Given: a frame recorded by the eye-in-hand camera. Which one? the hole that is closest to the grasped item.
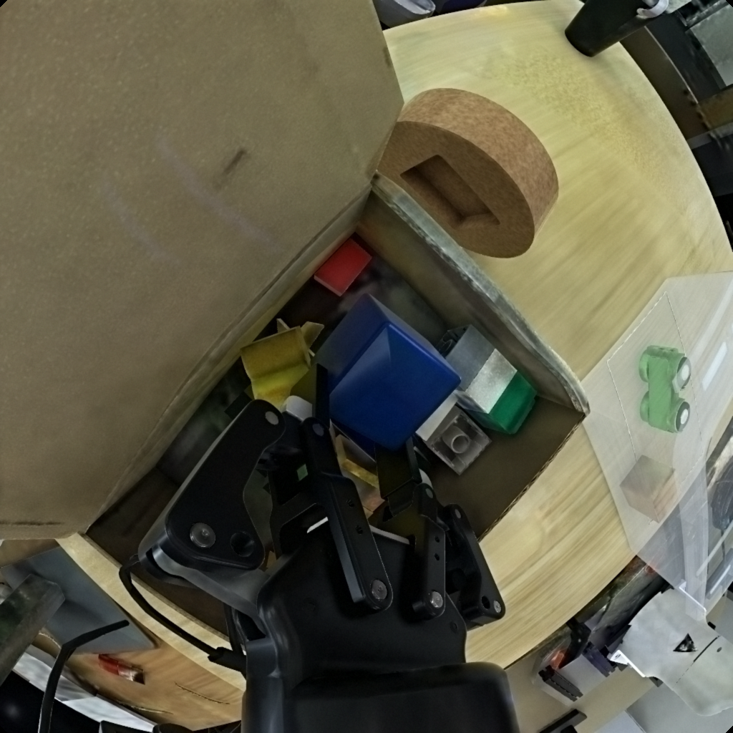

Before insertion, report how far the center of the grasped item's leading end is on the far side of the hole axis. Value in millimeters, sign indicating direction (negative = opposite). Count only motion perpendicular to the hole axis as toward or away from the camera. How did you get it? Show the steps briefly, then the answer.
Leading end at [413, 332], hole at [447, 196]
Gap along the axis ≈ 75.8 mm
Pushed straight in, it lands at [494, 218]
Its miss has a component of 10.6 px closer to the camera
Scale that way ≈ 0.9 px/mm
Offset = 10.6 / 0.9 = 11.8 mm
=> -11.8
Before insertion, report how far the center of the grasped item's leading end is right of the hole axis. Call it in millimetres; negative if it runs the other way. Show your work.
Leading end at [413, 332], hole at [447, 196]
Gap along the axis ≈ 75.8 mm
Pushed straight in, it lands at [494, 218]
Its miss has a component of 50.4 px right
Scale that way ≈ 1.87 px/mm
Offset = 50.4 / 1.87 = 27.0 mm
=> +27.0
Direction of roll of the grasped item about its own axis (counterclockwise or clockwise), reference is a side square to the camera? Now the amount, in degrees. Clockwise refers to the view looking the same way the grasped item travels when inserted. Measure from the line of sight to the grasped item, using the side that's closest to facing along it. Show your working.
Across its leading end, its midline runs from [375, 302] to [445, 359]
Square to the camera, that would run from [374, 299] to [451, 366]
So it's rolled about 28° clockwise
=> 28 degrees clockwise
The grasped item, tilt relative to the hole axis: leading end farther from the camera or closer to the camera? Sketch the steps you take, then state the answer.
If it were straight, the grasped item would be seen about 82° from end-on
It's seen about 94° from end-on
Its tail end leans 94 - 82 = 12° farther from the camera, so its leading end points closer to the camera
=> closer
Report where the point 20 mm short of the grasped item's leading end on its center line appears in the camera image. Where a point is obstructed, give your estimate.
[385, 363]
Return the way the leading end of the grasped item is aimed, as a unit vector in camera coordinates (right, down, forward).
[0.63, -0.74, -0.23]
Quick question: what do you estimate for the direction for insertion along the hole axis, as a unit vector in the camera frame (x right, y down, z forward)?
[0.59, -0.81, -0.01]
